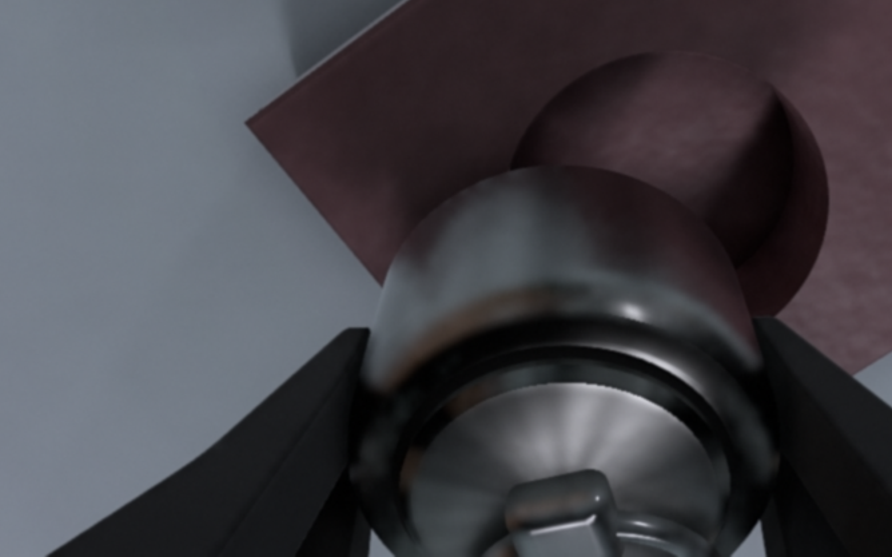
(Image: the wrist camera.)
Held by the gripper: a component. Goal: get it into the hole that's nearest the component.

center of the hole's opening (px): (666, 211)
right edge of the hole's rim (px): (828, 186)
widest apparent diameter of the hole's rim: 327 px
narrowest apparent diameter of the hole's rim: 305 px
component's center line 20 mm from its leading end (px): (563, 436)
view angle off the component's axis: 36°
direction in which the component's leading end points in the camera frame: [-0.01, -0.41, 0.91]
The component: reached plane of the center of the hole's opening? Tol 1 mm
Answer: no
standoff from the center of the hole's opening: 17 mm
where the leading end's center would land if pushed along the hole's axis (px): (560, 267)
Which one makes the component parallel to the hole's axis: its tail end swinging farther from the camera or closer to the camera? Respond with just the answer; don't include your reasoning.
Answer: closer
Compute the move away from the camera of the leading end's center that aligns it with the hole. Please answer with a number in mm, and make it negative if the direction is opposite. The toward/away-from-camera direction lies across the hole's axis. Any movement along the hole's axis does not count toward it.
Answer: -6
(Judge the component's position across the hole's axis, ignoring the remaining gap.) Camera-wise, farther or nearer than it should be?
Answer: Farther
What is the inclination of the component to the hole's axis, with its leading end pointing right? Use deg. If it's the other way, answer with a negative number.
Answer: +1
